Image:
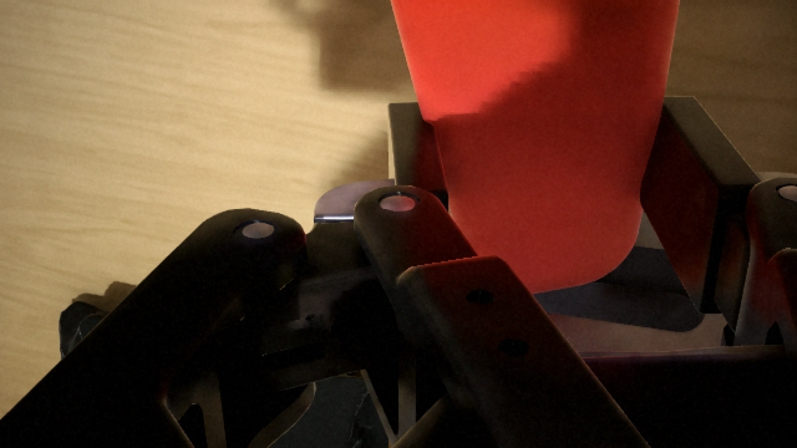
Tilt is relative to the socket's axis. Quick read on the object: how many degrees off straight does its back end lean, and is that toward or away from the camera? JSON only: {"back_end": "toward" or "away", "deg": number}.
{"back_end": "toward", "deg": 3}
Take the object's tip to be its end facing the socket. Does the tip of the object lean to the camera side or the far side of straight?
It leans to the far side, by 3°.
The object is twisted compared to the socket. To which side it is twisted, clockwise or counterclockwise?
Counterclockwise
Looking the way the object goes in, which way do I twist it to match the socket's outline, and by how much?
Clockwise, 21°
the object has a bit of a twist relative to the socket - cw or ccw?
ccw
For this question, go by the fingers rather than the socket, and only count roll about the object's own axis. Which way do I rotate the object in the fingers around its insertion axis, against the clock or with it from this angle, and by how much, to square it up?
With the clock, 5°
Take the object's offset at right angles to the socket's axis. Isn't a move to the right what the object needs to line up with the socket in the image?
Yes
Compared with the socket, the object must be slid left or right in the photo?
Right
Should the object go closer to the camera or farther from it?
Closer
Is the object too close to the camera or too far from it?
Too far
